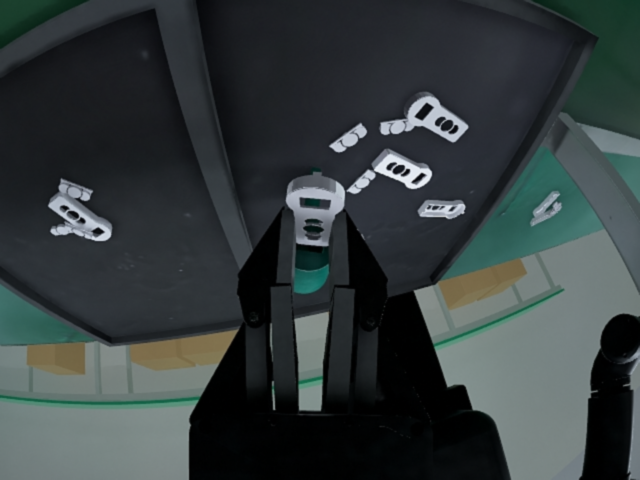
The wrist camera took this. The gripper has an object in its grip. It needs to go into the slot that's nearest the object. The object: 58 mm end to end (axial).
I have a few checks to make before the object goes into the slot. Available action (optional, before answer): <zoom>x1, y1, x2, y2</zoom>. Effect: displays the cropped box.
<zoom>240, 130, 390, 280</zoom>
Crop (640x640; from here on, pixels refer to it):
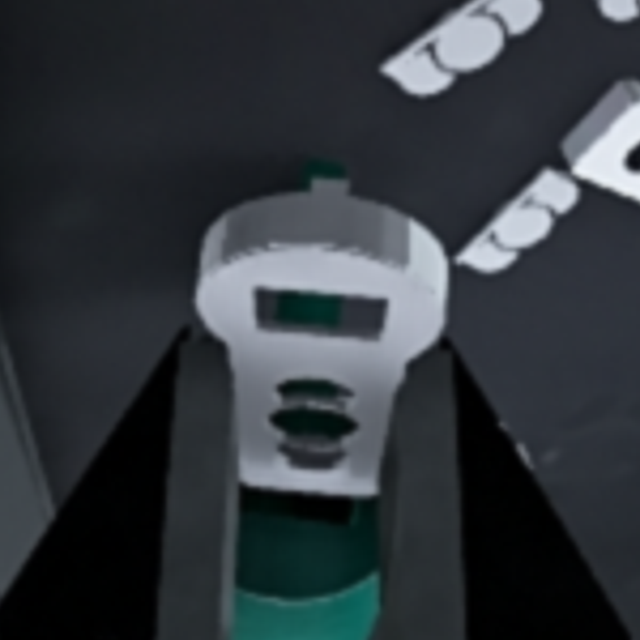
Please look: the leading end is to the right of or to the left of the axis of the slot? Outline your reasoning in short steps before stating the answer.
Leading end at [312, 464], slot at [288, 489]
Gap along the axis ≈ 4.0 mm
Pushed straight in, it lands at [308, 480]
Its miss has a component of 18.3 px to the right
Scale that way ≈ 7.53 px/mm
Offset = 18.3 / 7.53 = 2.4 mm
=> Right
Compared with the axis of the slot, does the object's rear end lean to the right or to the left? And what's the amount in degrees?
4° left
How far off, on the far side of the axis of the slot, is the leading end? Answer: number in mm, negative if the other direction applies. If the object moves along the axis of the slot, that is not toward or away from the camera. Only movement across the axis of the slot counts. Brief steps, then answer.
Leading end at [312, 464], slot at [288, 489]
Gap along the axis ≈ 4.0 mm
Pushed straight in, it lands at [308, 480]
Its miss has a component of 12.6 px further from the camera
Scale that way ≈ 6.38 px/mm
Offset = 12.6 / 6.38 = 2.0 mm
=> 2.0
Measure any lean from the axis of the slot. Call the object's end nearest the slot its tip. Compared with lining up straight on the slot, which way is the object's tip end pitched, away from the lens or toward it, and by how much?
Away from the lens, 10°
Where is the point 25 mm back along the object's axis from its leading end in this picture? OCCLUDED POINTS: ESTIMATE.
[317, 377]
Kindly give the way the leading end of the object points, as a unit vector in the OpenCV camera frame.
[-0.04, 0.39, 0.92]
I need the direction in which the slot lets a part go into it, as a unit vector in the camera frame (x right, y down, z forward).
[-0.13, 0.53, 0.84]
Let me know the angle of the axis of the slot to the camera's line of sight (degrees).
32
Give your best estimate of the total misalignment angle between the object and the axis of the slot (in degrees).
11
